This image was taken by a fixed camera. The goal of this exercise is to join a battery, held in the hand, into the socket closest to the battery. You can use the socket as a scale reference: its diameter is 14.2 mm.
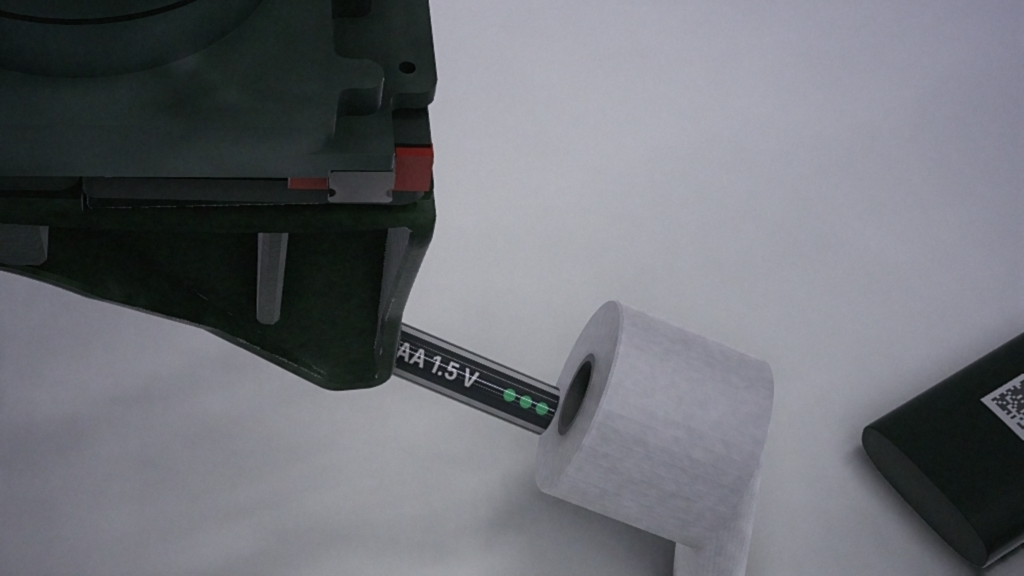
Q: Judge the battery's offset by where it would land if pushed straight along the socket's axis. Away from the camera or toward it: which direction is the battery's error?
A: Away from the camera.
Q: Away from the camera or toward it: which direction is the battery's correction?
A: Toward the camera.
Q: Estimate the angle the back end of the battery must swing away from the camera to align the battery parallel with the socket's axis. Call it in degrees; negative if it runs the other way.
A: 3
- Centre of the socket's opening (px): (576, 394)
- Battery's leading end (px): (550, 412)
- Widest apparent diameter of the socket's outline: 73 px
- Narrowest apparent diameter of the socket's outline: 17 px
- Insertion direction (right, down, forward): [0.91, 0.36, 0.18]
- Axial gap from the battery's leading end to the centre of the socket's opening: 3.0 mm
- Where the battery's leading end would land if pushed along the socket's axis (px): (564, 417)
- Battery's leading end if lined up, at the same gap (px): (562, 388)
